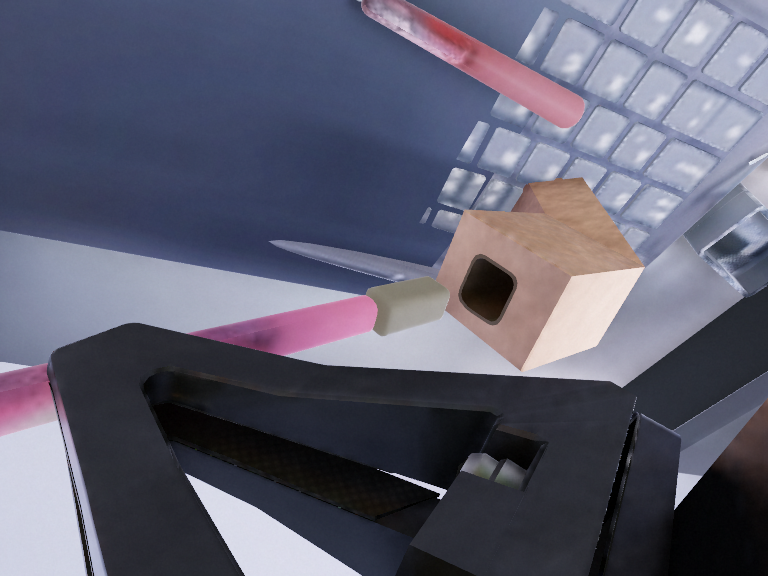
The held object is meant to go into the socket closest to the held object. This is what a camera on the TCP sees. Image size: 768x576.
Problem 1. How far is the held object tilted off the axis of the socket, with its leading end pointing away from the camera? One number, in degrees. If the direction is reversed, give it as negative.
-0.1
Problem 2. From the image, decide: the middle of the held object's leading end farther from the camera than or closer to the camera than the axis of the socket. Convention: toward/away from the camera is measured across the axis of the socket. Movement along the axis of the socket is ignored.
Farther
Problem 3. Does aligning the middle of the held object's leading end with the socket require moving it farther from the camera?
No
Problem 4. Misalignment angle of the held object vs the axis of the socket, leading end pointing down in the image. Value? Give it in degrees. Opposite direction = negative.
-4.6
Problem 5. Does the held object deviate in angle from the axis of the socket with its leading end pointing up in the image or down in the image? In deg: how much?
Up, 4.6°
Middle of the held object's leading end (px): [434, 297]
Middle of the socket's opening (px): [485, 290]
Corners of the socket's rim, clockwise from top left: [477, 254], [517, 280], [494, 326], [458, 298]
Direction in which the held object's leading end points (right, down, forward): [0.72, -0.16, 0.68]
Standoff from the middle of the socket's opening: 19.4 mm
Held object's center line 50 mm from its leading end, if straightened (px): [274, 319]
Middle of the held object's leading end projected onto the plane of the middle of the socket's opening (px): [477, 291]
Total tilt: 4.6°
